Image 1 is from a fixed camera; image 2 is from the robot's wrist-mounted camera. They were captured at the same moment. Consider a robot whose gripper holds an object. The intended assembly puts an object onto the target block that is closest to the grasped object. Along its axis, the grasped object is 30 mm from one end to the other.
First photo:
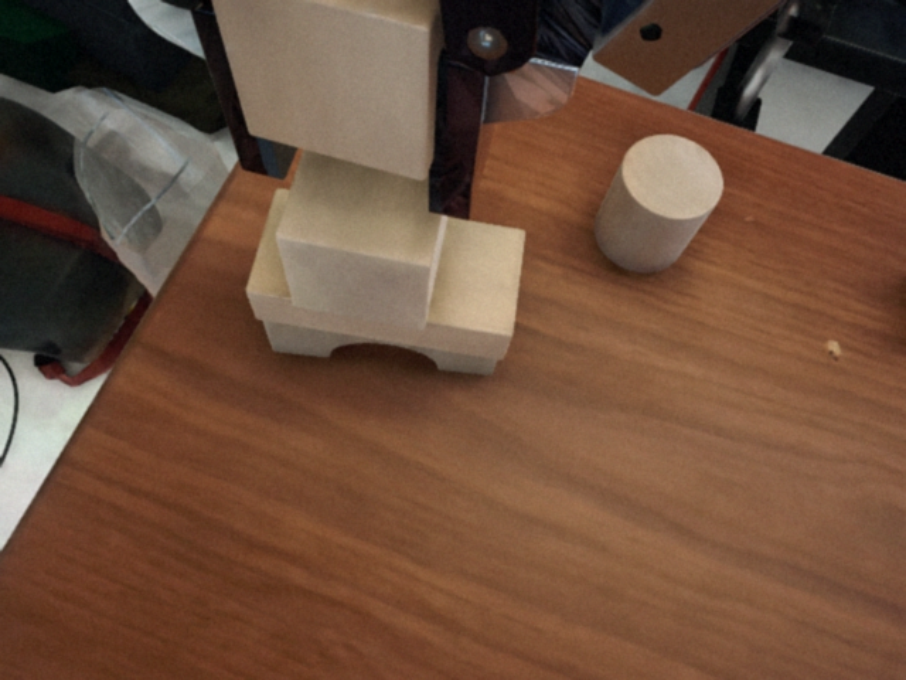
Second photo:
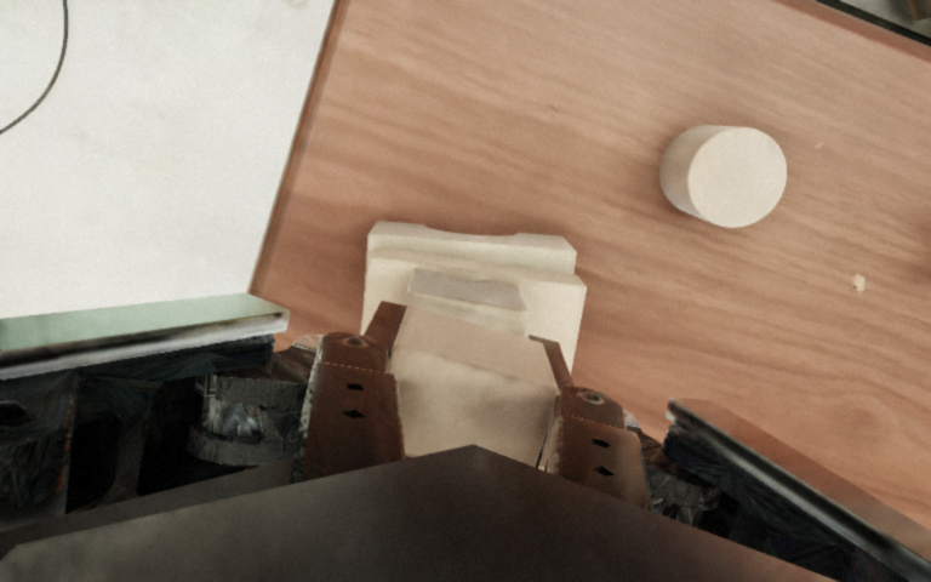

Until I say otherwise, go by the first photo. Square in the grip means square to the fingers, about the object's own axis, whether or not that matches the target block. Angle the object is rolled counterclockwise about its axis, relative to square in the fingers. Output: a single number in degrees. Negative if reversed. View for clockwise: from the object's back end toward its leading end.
-3

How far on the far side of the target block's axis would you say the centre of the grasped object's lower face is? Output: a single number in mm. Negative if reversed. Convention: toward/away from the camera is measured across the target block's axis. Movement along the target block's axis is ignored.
2

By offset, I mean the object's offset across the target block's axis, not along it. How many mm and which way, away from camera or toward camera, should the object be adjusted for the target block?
2 mm toward the camera.

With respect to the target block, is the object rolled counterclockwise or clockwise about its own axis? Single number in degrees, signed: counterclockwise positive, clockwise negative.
-6
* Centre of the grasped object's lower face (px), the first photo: (365, 93)
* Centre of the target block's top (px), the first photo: (369, 187)
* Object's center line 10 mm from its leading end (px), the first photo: (361, 45)
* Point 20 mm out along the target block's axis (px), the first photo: (367, 115)
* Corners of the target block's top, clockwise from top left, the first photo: (313, 113), (458, 141), (431, 267), (272, 236)
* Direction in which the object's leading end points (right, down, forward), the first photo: [-0.06, 0.43, 0.90]
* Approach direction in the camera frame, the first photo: [-0.08, 0.41, 0.91]
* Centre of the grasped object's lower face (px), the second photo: (457, 387)
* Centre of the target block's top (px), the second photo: (457, 359)
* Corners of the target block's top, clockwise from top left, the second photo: (406, 290), (530, 310), (507, 426), (387, 407)
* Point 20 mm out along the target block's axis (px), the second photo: (458, 388)
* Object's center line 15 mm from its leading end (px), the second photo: (456, 413)
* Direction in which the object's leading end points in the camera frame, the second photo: [0.00, -0.20, 0.98]
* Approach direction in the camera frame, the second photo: [-0.02, -0.22, 0.98]
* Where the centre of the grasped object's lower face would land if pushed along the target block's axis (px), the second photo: (456, 353)
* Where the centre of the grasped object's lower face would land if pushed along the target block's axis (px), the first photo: (368, 180)
